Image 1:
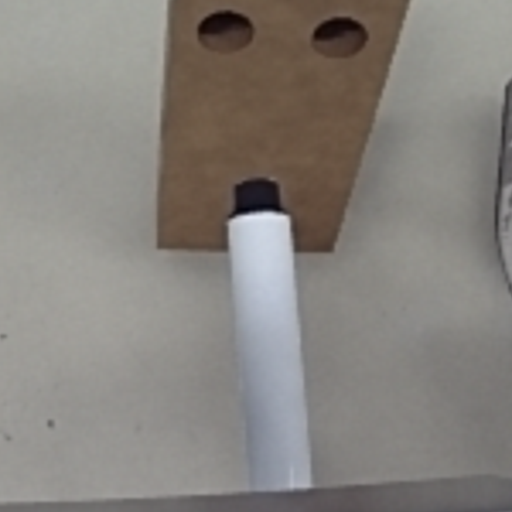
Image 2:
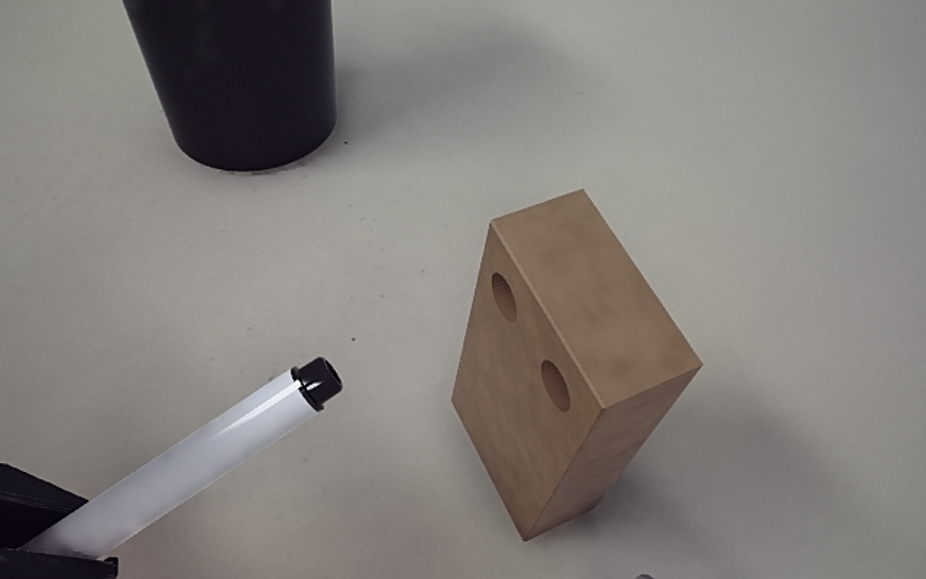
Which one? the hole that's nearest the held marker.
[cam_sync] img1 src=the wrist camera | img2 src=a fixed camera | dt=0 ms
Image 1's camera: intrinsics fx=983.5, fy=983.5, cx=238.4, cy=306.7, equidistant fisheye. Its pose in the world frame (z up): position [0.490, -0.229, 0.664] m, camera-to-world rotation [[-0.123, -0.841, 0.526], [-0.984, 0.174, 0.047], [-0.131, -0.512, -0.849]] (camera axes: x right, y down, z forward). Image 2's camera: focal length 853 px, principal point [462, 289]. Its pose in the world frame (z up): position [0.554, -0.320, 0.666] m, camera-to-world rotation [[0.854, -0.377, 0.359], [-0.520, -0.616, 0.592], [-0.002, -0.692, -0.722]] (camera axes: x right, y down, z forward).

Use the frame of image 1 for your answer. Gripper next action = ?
Swing the held marker's rear end 22 deg toward the camera, pivoting on its leading end. Shift the held marker 3.3 mm left and 2.0 mm away from the camera. Then slide it straight in.
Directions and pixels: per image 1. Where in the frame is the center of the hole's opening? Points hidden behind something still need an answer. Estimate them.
[225, 32]
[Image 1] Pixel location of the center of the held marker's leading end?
[255, 184]
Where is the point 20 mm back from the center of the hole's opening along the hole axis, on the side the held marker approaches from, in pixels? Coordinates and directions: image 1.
[230, 115]
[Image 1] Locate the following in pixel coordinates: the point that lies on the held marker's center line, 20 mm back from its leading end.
[266, 314]
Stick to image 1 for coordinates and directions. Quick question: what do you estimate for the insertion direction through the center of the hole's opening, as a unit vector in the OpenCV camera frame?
[-0.05, -0.85, 0.52]
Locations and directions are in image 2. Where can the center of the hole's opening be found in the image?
[503, 297]
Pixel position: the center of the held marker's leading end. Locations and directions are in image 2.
[333, 371]
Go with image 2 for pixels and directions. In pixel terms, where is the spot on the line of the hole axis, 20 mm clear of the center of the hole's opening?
[409, 333]
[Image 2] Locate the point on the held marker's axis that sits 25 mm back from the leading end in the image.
[214, 450]
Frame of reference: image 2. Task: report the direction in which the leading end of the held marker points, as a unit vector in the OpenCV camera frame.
[0.83, -0.55, 0.01]
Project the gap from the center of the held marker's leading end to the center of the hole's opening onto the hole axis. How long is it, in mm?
36.2 mm
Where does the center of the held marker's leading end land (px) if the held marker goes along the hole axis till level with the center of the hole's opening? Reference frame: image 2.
[513, 303]
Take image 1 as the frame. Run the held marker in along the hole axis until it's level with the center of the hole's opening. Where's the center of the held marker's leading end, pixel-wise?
[243, 23]
